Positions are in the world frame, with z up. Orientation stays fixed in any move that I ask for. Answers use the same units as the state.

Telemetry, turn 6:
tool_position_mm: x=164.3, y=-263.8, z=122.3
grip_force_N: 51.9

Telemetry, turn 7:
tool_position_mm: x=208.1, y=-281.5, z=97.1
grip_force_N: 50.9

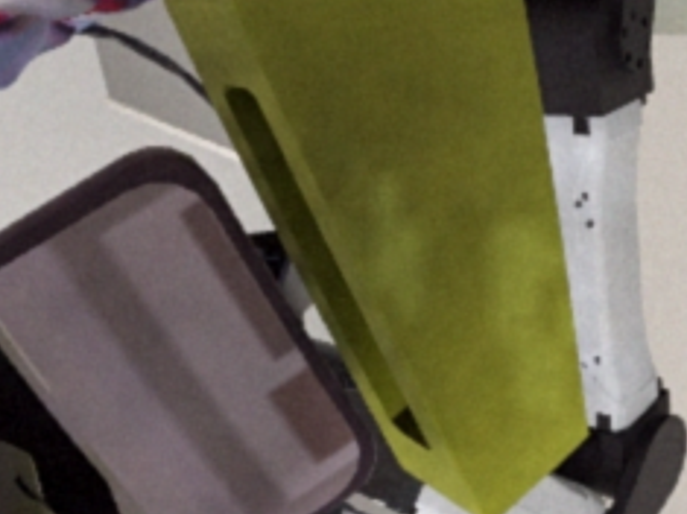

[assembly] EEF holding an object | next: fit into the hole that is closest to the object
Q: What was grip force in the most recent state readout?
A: 50.9 N
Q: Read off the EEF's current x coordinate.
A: 208.1 mm
